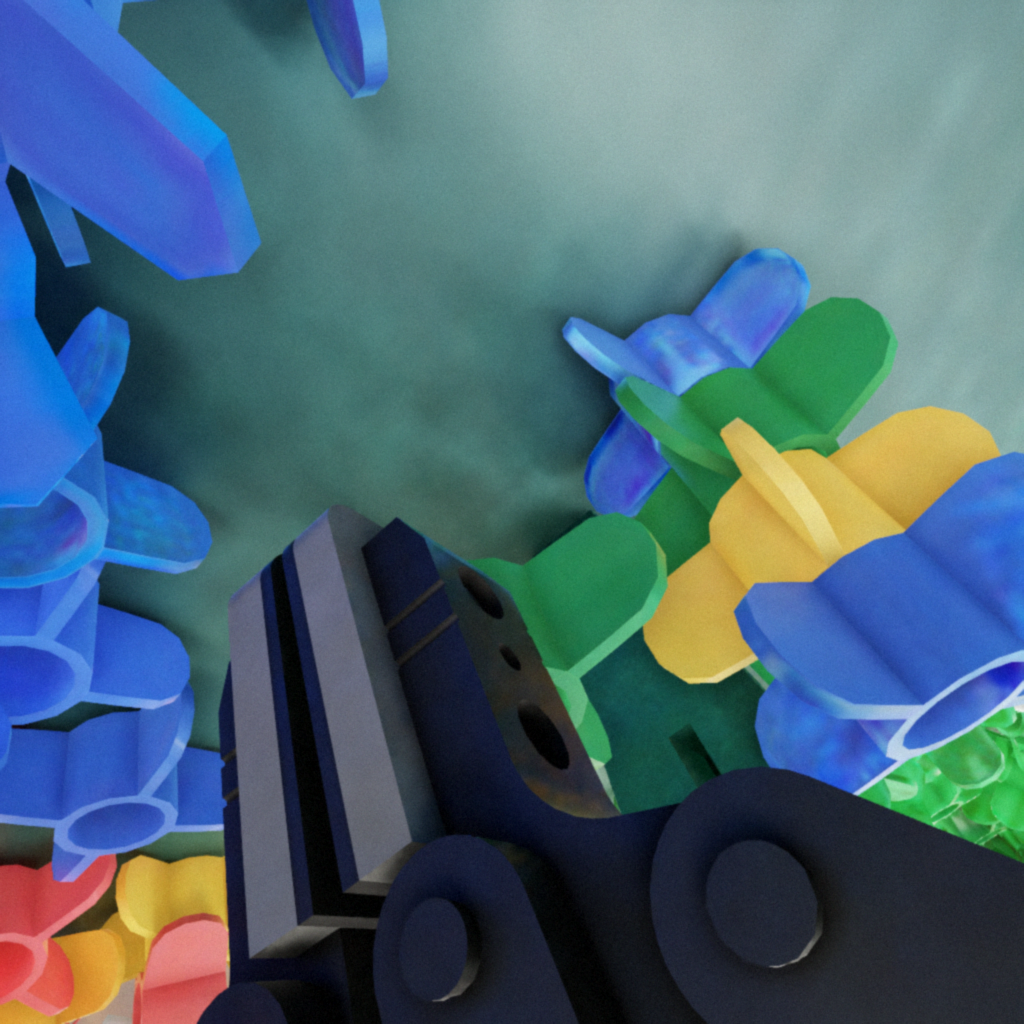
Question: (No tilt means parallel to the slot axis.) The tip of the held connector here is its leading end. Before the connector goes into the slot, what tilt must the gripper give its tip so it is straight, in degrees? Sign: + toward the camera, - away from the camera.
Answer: -5°

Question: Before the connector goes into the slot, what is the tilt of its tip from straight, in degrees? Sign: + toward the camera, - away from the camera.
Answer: +5°

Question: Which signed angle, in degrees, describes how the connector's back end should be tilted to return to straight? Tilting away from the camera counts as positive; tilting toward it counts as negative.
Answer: -5°

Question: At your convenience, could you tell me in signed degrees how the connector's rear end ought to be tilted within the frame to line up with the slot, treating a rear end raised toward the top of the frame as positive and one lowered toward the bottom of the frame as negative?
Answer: -3°

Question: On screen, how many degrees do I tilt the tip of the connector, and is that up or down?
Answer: 3°, up

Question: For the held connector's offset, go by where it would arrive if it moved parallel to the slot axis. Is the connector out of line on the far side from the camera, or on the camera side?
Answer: On the far side from the camera, 13 mm.

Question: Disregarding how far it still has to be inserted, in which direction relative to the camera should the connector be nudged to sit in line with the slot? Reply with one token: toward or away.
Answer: toward
